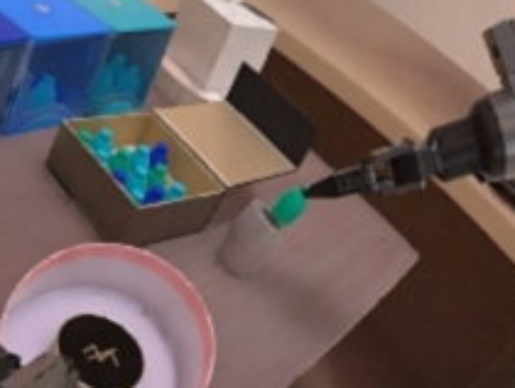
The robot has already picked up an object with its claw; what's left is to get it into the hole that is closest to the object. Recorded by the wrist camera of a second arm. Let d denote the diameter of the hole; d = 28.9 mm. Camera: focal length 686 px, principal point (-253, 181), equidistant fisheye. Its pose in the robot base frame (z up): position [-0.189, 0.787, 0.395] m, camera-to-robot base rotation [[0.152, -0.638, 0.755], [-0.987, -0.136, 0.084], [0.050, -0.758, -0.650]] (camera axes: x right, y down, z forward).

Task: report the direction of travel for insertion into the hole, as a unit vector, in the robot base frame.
[0.00, 0.30, -0.95]
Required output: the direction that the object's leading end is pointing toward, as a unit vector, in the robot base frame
[0.03, 0.32, -0.95]
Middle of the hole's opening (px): (271, 218)
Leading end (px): (278, 217)
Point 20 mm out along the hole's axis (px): (285, 203)
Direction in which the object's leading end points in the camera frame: [-0.36, 0.65, 0.67]
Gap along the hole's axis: 6.5 mm
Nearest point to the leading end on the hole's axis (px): (275, 213)
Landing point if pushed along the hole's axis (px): (274, 222)
